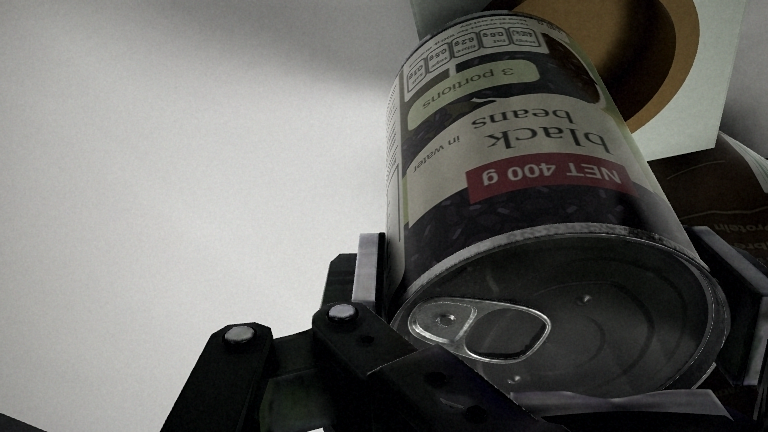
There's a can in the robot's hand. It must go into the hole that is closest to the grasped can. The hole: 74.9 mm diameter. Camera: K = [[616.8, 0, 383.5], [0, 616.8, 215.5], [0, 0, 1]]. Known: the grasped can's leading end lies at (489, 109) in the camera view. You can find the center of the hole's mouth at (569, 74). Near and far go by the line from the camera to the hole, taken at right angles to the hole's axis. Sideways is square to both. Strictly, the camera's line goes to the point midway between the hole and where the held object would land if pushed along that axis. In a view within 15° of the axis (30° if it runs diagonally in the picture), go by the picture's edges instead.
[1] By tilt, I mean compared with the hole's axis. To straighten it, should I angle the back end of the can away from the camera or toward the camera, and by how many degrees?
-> Away from the camera, 10 degrees

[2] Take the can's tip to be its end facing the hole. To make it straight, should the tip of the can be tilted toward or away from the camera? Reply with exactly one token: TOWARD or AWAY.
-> TOWARD

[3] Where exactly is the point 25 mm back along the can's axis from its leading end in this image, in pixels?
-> (499, 149)

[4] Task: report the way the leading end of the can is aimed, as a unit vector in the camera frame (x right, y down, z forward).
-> [0.00, -0.65, 0.76]

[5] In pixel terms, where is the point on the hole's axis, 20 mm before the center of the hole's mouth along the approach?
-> (583, 109)

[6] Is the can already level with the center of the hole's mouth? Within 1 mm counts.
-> no

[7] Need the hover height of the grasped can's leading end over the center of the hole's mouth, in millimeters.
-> 15.9

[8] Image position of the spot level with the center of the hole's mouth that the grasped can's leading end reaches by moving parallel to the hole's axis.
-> (482, 81)

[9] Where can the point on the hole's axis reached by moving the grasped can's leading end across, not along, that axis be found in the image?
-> (580, 102)

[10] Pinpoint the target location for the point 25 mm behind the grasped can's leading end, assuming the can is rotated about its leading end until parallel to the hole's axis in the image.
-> (501, 159)
